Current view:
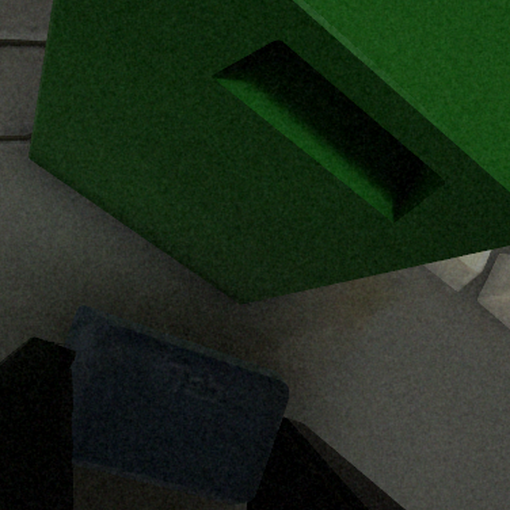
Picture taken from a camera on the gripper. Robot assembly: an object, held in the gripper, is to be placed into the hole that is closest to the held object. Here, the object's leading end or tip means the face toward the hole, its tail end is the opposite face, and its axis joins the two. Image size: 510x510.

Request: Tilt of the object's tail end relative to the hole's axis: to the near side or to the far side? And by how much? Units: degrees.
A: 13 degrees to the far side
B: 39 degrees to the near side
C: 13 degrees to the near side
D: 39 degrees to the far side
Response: A
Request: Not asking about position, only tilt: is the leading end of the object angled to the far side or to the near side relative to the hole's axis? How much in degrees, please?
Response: 13 degrees to the near side
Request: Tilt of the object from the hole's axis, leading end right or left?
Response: Left
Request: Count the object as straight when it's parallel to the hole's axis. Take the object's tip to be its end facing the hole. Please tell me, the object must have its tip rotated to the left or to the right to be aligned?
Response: To the right.
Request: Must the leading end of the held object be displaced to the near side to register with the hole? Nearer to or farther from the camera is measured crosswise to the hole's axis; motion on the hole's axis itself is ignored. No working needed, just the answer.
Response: Yes
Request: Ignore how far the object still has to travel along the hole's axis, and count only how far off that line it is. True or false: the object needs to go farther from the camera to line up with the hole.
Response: False
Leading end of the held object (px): (197, 345)
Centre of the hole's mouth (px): (334, 135)
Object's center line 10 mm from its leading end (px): (168, 426)
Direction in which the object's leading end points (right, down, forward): [0.33, -0.94, 0.02]
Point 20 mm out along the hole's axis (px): (256, 275)
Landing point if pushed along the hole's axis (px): (305, 155)
